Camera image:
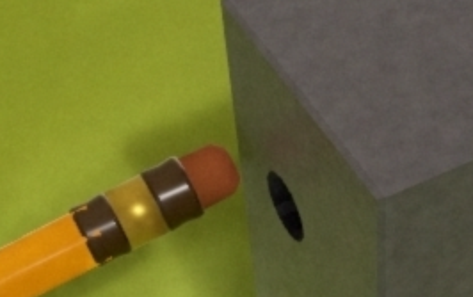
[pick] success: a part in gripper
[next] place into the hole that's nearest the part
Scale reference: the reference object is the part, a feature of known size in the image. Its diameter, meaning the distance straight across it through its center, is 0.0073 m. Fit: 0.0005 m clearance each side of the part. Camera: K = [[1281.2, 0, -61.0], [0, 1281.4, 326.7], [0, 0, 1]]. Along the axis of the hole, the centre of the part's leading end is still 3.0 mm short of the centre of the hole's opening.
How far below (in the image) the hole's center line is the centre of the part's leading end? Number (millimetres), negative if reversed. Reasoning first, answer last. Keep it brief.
Leading end at [233, 163], hole at [285, 206]
Gap along the axis ≈ 3.0 mm
Pushed straight in, it lands at [258, 152]
Its miss has a component of 60.5 px toward the top of the picture
Scale that way ≈ 9.28 px/mm
Offset = 60.5 / 9.28 = 6.5 mm
=> -6.5
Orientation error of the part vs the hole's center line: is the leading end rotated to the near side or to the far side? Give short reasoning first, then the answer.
If it were straight, the part would be seen about 76° from end-on
It's seen about 82° from end-on
Its tail end leans 82 - 76 = 6° to the far side, so its leading end points to the near side
=> Near side
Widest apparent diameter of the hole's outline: 77 px
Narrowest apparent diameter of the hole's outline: 21 px
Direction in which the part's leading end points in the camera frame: [0.89, -0.45, -0.12]
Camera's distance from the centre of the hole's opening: 14.3 cm
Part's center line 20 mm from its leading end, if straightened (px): [62, 236]
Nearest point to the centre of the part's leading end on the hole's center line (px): [259, 217]
